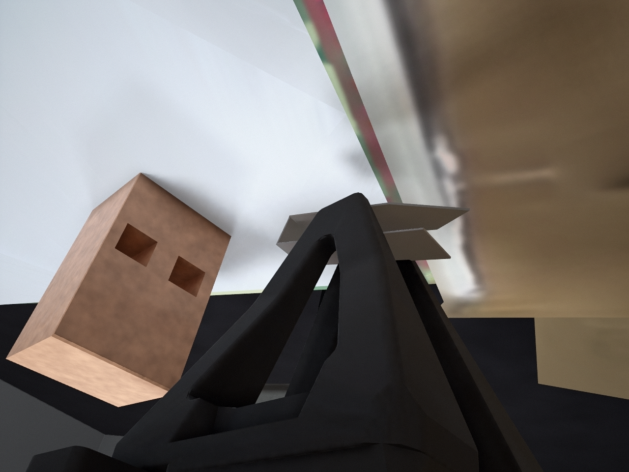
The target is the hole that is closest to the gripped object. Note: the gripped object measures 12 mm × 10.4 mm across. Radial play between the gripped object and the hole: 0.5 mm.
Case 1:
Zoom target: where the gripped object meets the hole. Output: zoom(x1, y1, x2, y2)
zoom(110, 140, 380, 410)
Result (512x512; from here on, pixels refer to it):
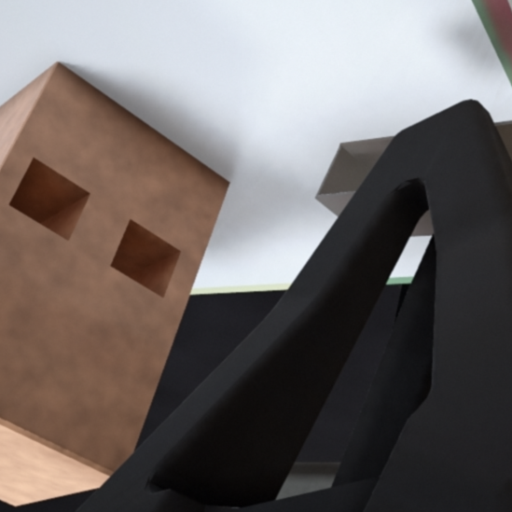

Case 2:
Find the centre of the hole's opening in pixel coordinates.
[146, 258]

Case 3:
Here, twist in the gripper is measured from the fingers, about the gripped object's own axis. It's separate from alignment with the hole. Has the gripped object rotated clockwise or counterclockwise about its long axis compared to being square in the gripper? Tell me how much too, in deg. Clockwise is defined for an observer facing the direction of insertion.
1° counterclockwise

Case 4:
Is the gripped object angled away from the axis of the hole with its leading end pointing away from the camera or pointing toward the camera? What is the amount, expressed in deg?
10° away

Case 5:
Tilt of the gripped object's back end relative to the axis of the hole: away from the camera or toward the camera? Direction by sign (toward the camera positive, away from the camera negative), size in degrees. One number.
10

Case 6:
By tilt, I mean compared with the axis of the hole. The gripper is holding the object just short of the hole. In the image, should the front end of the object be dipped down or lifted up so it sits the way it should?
down

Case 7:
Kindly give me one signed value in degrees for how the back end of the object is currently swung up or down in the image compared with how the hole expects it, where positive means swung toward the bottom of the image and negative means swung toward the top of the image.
+12°

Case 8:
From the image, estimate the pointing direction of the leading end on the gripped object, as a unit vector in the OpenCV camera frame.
[-0.67, 0.06, 0.74]

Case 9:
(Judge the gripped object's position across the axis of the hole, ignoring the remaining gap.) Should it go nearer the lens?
No

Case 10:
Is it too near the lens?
Yes

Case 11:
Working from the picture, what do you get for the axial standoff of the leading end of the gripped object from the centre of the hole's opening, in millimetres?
61.7

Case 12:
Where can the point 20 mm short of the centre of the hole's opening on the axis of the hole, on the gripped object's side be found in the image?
[205, 230]

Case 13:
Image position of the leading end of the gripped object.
[352, 191]

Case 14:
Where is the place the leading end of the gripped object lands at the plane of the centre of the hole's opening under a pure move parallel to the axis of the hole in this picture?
[139, 286]
